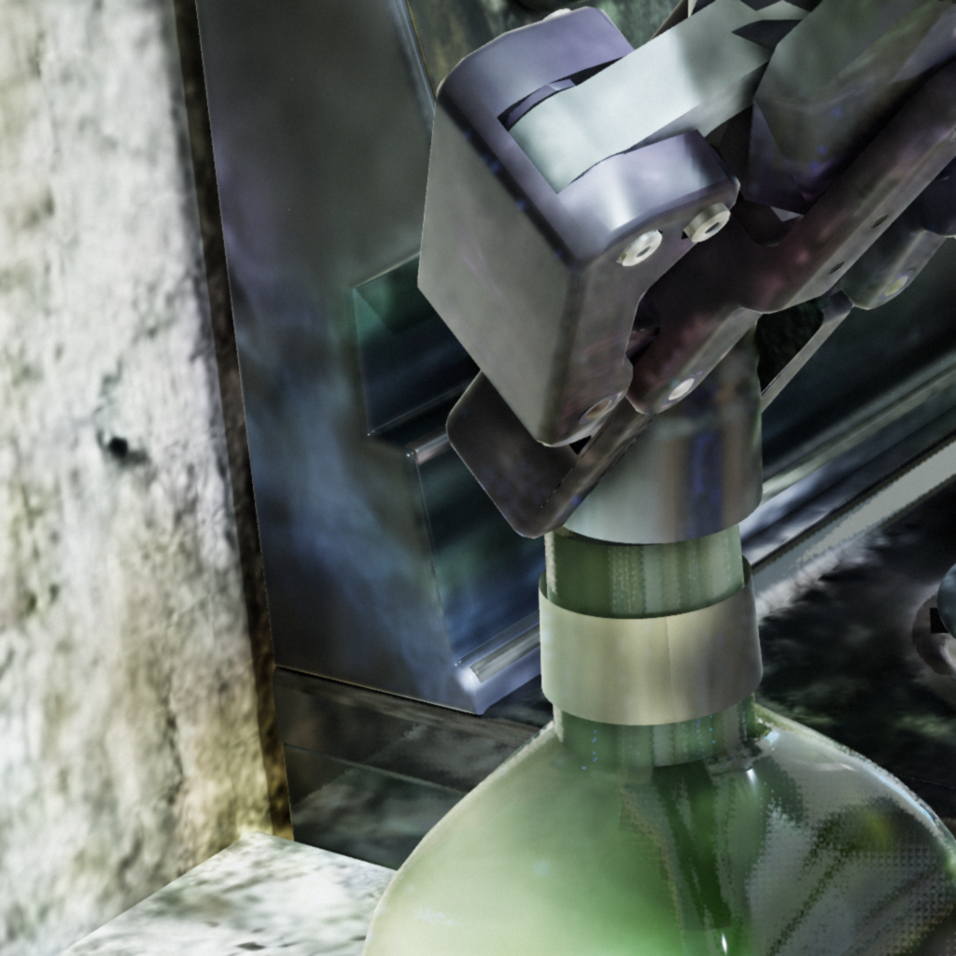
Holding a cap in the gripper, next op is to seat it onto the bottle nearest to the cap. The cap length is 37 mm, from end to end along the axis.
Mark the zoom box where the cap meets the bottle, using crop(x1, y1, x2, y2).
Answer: crop(430, 230, 870, 670)
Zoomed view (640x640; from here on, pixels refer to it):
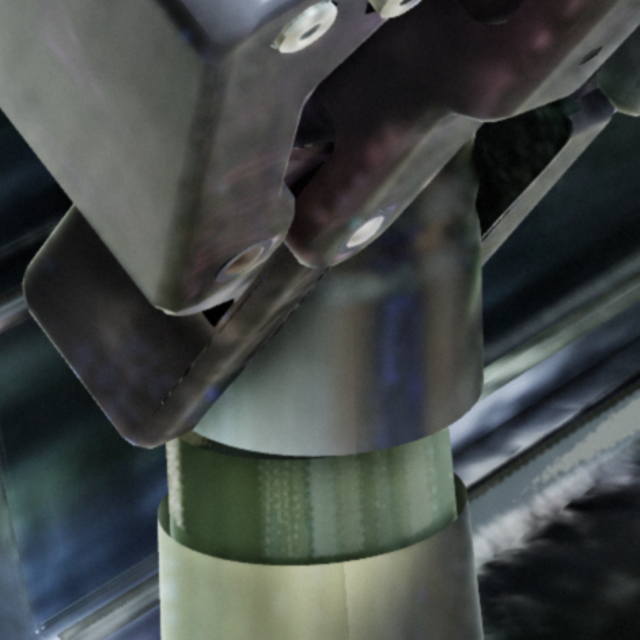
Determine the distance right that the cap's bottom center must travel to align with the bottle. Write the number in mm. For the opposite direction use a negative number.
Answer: -2
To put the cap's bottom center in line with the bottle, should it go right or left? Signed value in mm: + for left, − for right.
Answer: 2
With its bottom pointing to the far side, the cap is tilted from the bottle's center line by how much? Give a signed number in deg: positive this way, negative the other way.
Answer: 5
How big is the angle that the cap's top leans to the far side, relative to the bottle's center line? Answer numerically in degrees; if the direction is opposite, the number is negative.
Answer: -5
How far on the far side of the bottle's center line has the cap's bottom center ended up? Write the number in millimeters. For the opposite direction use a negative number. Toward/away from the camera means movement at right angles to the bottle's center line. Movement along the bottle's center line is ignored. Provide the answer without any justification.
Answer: -5
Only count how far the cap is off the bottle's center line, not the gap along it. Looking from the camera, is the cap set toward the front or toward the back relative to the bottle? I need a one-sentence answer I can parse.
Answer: It is set toward the front.
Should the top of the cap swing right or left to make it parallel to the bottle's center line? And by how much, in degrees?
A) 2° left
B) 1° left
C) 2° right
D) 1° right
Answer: A
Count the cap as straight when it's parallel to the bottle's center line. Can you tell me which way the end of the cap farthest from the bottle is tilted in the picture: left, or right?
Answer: Right
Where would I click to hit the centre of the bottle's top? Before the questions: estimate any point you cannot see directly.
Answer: (305, 405)
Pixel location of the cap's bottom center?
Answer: (322, 384)
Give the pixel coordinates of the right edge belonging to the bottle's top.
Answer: (447, 396)
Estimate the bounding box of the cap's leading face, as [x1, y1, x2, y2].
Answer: [162, 316, 482, 455]
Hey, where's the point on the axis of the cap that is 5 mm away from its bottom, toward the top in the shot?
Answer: (321, 337)
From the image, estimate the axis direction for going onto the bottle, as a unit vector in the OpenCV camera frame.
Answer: [0.08, 0.93, 0.35]
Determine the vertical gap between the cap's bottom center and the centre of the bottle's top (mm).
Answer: 4 mm
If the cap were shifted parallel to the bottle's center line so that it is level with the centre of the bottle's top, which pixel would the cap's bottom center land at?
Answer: (325, 422)
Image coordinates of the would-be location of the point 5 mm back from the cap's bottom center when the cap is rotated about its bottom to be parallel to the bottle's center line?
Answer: (319, 335)
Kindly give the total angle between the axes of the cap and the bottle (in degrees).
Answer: 5°
